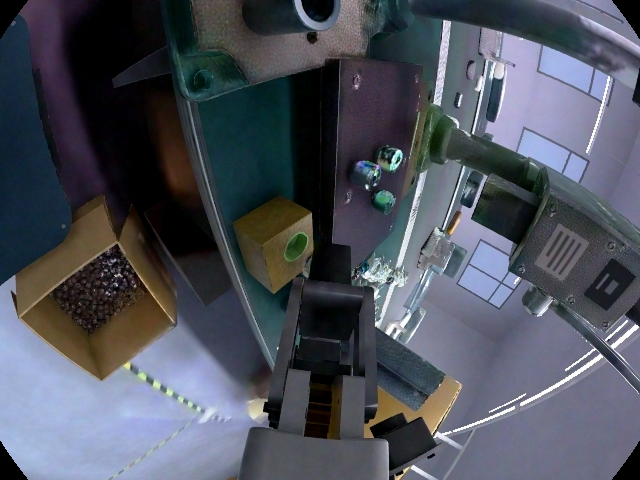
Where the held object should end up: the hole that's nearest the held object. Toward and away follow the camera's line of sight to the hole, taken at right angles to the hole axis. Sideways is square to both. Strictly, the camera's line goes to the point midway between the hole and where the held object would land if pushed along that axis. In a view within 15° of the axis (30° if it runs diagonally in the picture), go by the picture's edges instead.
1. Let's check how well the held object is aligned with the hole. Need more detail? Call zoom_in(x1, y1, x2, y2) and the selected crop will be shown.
zoom_in(230, 190, 330, 290)
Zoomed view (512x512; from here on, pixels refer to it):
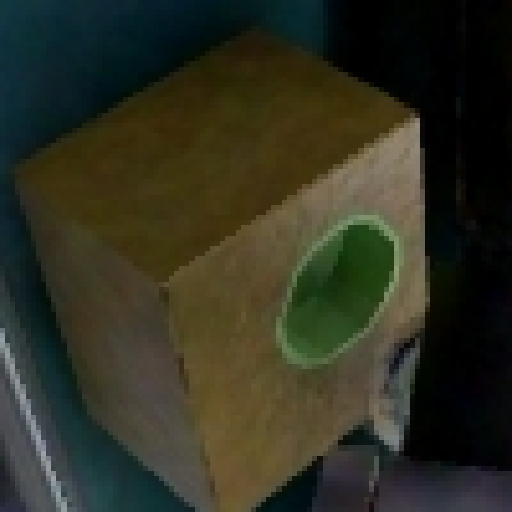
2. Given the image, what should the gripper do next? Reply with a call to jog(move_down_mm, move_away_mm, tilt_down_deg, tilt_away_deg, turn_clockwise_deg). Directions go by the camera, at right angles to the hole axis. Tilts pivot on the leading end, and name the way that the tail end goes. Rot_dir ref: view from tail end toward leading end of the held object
jog(-3.6, -4.0, 2, -4, 0)
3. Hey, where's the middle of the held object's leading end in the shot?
[392, 359]
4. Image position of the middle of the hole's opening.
[341, 292]
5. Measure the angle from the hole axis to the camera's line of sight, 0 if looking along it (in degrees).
56.5
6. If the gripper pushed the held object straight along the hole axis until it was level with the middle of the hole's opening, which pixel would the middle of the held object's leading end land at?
[339, 323]
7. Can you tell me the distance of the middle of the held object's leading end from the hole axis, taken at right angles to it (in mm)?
5
